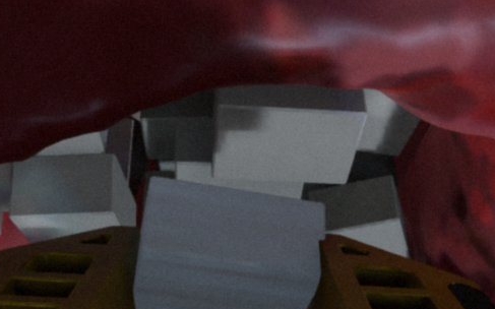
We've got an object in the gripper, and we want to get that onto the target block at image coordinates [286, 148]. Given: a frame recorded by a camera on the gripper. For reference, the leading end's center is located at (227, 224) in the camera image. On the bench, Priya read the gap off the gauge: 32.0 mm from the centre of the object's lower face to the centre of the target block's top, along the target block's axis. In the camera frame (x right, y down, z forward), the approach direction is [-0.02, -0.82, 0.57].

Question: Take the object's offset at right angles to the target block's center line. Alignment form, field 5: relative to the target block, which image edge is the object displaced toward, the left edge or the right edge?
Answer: Left edge
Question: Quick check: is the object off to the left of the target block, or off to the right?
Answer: It's off to the left.
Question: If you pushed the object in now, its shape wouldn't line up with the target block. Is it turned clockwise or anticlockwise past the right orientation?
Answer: It's turned clockwise past it.
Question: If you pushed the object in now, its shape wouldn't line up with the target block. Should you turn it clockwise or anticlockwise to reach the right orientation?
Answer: Turn it anticlockwise.
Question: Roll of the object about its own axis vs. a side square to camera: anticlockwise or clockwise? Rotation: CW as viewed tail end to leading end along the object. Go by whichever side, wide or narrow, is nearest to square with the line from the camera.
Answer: clockwise
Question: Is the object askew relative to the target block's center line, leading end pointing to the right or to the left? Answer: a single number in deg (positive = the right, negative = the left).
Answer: 3.3
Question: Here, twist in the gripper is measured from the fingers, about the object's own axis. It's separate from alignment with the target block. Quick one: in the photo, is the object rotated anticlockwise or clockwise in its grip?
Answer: It's rotated clockwise in its grip.
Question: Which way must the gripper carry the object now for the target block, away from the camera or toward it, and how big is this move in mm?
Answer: Away from the camera, 13 mm.
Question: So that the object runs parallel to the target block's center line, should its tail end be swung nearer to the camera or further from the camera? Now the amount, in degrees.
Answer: 1.4° nearer
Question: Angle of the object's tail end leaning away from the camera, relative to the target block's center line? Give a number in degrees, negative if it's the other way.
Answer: 1.4
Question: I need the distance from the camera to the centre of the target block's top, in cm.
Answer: 20.4 cm
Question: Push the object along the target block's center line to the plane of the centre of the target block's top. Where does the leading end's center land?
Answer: (226, 114)
